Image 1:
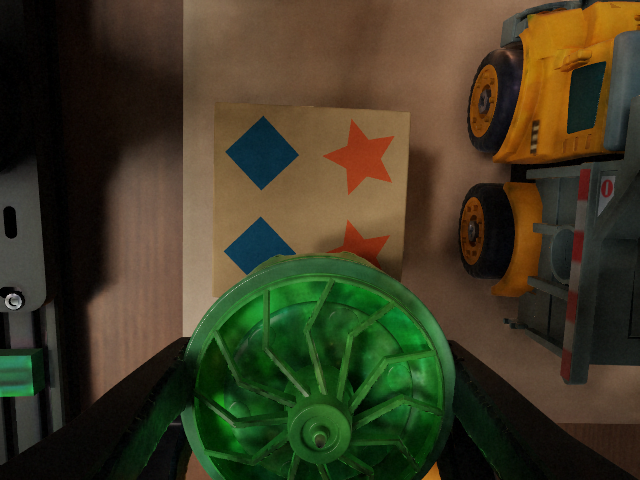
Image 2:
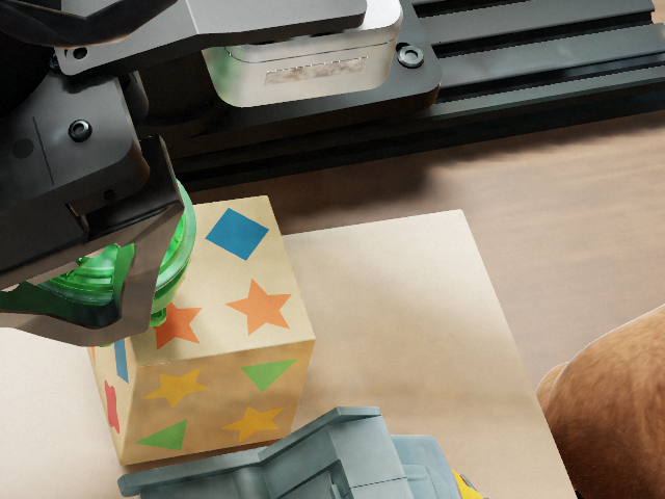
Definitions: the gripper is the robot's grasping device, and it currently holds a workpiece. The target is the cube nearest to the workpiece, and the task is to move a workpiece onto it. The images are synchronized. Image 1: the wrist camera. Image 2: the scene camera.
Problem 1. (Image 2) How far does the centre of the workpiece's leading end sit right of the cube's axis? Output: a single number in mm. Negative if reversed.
-30.0
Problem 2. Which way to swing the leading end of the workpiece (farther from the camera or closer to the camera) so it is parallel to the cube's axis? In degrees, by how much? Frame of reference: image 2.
Farther, 1°
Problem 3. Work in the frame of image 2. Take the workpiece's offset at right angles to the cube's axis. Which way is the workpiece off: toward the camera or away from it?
Toward the camera, 14.9 mm.
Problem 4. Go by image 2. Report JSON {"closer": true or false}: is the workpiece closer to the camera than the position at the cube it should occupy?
{"closer": true}
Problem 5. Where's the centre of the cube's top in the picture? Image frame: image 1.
(310, 205)
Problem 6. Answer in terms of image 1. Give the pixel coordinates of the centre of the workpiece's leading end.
(317, 354)
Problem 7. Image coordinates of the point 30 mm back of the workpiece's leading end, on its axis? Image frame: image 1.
(319, 420)
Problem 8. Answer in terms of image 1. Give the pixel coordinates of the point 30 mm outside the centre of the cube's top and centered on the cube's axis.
(312, 210)
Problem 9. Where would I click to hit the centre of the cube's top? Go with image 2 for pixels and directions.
(204, 276)
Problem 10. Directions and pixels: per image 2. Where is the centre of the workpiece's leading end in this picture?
(90, 270)
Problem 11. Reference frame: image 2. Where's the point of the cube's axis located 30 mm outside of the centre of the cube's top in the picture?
(218, 208)
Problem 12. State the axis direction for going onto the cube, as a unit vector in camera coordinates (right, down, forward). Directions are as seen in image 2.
[-0.16, 0.59, 0.79]
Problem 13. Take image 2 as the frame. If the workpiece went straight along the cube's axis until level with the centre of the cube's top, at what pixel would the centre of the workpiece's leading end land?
(85, 302)
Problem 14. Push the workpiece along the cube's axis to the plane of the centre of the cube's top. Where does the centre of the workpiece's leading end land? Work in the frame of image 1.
(315, 334)
